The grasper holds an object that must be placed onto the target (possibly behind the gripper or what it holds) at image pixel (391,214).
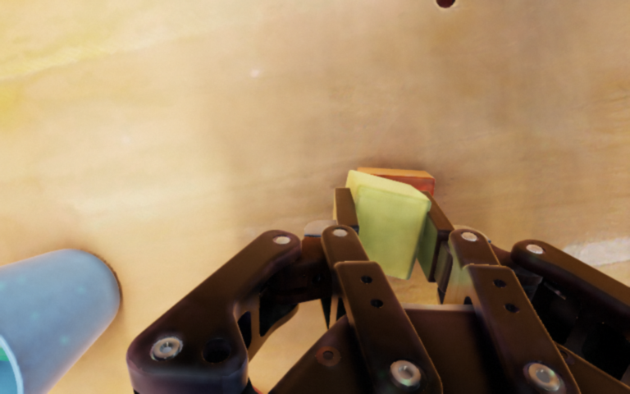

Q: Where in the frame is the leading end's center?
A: (372, 210)
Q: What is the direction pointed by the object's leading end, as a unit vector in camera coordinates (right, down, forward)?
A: [0.08, -0.25, 0.97]
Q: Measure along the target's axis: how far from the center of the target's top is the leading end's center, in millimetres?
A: Can't tell exactly from nearly end-on: probably 0 to 8 mm. A look from the side would settle it.
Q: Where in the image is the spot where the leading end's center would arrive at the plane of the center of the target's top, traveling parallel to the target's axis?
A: (371, 208)
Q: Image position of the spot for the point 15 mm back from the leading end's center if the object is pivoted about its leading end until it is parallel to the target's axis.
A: (373, 218)
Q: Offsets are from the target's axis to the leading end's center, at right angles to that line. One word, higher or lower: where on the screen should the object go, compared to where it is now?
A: lower
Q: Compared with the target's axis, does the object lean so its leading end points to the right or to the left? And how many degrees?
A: 1 deg left
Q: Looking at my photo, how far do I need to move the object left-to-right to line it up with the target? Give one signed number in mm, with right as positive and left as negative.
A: +9.5 mm
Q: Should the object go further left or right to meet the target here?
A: right
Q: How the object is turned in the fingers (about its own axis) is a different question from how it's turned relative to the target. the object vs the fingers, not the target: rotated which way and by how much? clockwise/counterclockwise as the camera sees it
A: clockwise, 8°
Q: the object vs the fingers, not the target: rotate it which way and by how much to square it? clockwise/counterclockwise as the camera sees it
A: counterclockwise, 8°
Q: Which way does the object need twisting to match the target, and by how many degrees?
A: Counterclockwise, 9°
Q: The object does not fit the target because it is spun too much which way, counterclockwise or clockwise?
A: clockwise
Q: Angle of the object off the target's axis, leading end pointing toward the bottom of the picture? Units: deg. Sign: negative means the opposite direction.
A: -4
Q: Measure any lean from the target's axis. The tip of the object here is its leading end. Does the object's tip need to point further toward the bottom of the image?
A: Yes
